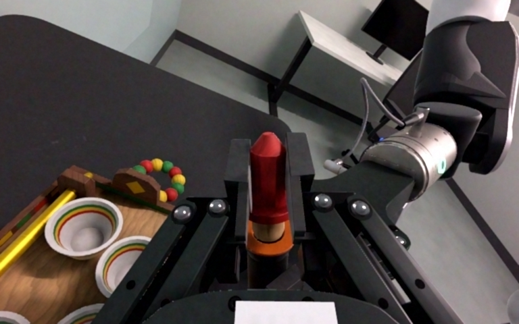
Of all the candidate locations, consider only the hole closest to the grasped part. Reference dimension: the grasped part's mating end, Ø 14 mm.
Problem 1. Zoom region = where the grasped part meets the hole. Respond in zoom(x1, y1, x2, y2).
zoom(200, 130, 390, 320)
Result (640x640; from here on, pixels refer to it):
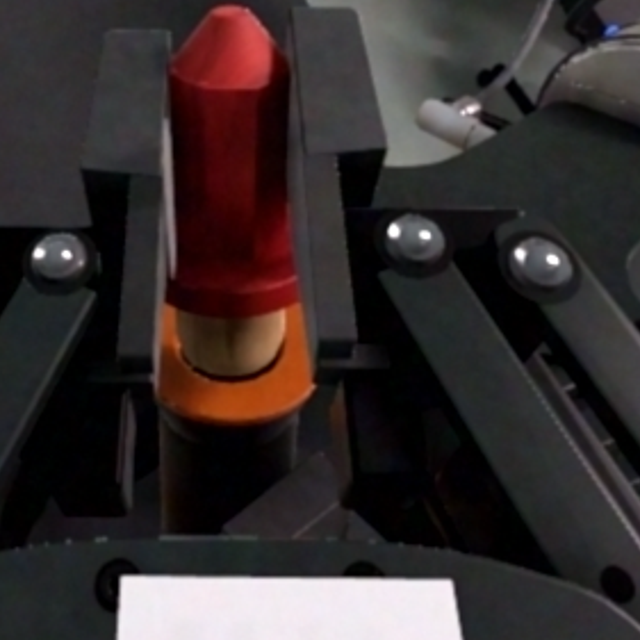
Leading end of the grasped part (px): x=229, y=342
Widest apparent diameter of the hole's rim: 104 px
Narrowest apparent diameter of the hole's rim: 73 px
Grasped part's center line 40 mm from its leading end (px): x=229, y=58
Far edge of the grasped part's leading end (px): x=229, y=308
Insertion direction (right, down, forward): [0.00, 0.89, 0.45]
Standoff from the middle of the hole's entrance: 7.1 mm
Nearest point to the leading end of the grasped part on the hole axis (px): x=230, y=302
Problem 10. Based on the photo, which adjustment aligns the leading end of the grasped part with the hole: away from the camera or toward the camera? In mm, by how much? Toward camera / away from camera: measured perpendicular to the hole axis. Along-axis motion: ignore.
Away, 7.7 mm
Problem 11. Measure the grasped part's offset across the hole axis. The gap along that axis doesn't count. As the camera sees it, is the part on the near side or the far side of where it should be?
the near side
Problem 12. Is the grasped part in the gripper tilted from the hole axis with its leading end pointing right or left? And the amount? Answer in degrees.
Right, 1 deg
